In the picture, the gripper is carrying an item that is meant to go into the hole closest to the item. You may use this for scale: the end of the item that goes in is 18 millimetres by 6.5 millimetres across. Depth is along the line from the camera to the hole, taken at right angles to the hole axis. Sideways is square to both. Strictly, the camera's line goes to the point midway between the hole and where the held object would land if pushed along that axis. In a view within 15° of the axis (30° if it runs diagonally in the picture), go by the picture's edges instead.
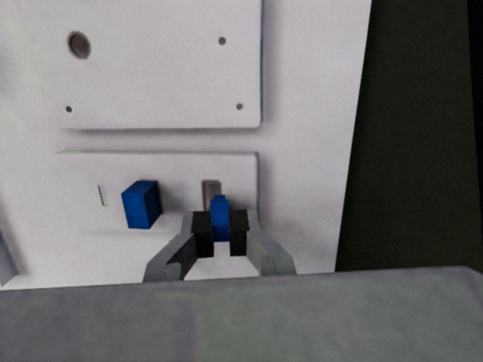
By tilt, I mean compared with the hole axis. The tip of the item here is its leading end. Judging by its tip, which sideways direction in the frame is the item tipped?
Left
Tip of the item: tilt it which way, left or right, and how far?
9° to the right
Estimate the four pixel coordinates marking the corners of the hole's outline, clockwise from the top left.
(203, 182), (218, 182), (220, 214), (205, 214)
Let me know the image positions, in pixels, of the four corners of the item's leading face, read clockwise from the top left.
(213, 195), (225, 194), (226, 222), (215, 222)
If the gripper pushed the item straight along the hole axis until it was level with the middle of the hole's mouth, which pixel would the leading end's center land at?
(220, 207)
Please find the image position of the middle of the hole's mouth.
(212, 198)
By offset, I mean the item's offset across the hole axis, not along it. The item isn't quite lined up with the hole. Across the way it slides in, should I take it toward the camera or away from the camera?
toward
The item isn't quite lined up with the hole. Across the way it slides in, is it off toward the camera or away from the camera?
away
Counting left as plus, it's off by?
-6.5 mm
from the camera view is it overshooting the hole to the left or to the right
to the right
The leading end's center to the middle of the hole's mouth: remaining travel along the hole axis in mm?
2.1 mm
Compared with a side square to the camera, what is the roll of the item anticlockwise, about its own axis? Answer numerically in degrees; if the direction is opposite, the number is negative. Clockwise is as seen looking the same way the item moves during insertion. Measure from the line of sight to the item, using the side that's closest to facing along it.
3
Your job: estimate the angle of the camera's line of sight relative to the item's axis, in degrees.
28°
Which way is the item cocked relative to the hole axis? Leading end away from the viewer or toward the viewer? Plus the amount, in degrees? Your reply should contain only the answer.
away, 4°
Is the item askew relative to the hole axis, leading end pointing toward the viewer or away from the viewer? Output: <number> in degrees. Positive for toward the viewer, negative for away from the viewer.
-4
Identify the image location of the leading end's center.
(220, 208)
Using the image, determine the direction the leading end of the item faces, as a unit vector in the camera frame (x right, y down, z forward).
[-0.07, -0.38, 0.92]
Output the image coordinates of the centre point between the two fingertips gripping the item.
(221, 217)
